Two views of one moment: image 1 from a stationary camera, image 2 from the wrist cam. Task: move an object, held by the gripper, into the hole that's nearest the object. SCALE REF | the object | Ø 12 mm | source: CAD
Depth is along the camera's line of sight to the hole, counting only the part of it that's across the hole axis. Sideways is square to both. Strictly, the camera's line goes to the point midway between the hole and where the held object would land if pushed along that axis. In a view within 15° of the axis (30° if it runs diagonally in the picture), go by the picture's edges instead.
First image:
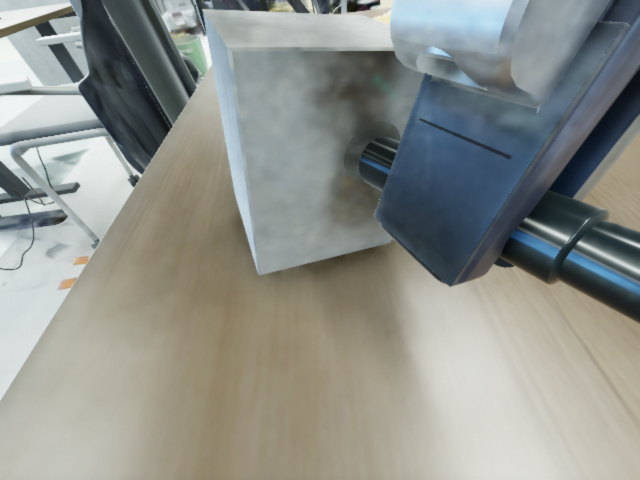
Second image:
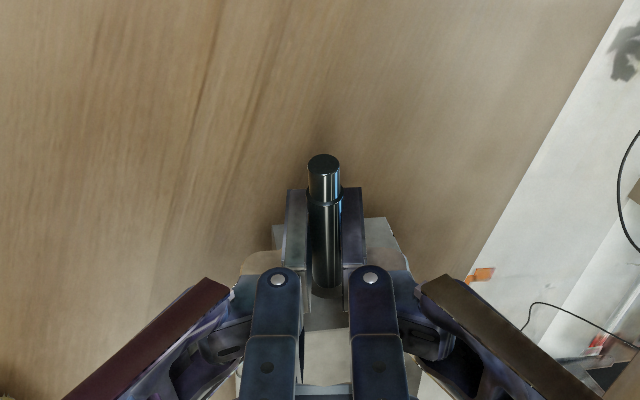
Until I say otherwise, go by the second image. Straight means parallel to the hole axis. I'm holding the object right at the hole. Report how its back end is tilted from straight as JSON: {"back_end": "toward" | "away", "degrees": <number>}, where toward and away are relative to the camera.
{"back_end": "toward", "degrees": 13}
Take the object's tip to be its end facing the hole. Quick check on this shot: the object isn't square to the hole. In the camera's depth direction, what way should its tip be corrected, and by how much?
Toward the camera, 13°
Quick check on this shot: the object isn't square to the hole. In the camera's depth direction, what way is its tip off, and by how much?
Away from the camera, 13°
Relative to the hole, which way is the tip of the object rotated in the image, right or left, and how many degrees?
Right, 4 degrees
